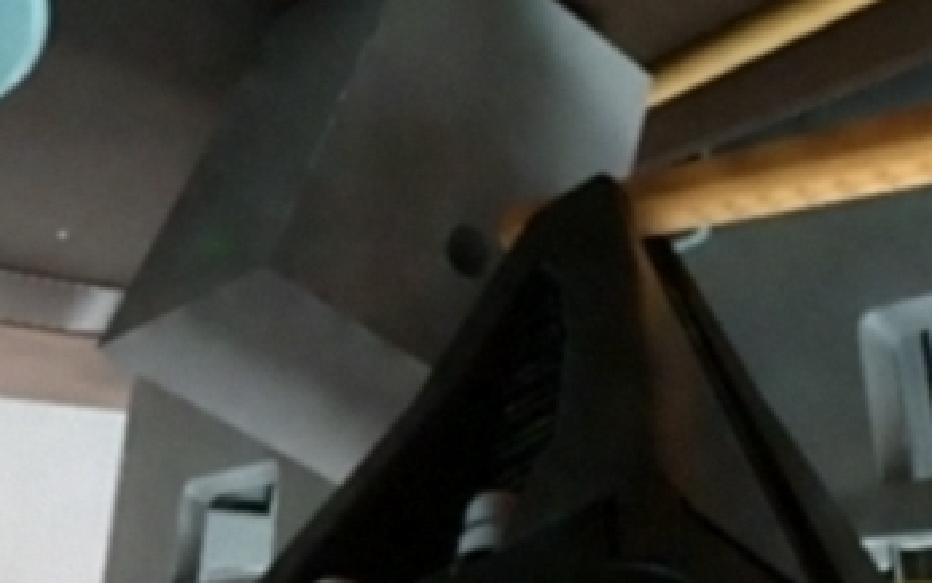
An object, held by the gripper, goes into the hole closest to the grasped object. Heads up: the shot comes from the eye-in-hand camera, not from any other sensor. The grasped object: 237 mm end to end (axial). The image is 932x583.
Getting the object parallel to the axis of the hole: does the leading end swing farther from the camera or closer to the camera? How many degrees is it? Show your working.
Leading end at [514, 233]
50 mm back along its center line: [767, 178]
If it were straight, that would be at [760, 132]
The difference has a component of 9.2 px closer to the camera
At about 4.79 px/mm, that's 9.2 / 4.79 = 1.9 mm
Its tail end leans asin(1.9 / 50) = 2° that way, so its leading end points farther from the camera
Final answer: Closer, 2 degrees
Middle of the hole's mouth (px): [468, 250]
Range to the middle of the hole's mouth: 19.8 cm
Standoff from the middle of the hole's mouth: 12.0 mm
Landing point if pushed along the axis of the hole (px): [467, 252]
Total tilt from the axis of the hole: 7 degrees
